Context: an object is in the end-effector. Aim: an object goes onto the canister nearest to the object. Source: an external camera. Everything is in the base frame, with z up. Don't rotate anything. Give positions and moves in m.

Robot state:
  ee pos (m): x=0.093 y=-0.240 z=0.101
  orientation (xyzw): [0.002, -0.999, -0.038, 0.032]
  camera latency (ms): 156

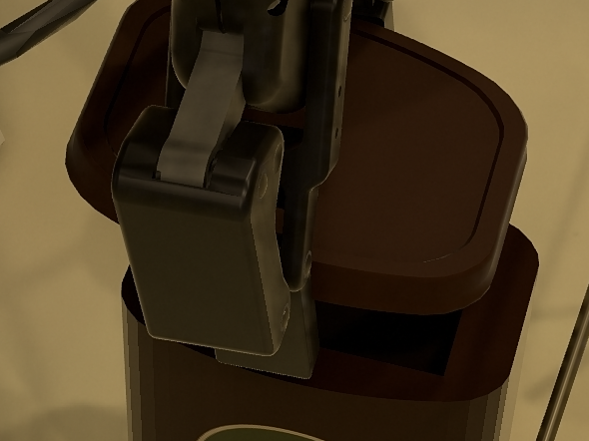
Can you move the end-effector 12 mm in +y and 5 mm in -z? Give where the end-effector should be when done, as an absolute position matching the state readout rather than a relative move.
x=0.093 y=-0.228 z=0.096
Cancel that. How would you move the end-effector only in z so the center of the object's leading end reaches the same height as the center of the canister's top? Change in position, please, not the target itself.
x=0.000 y=0.000 z=-0.033
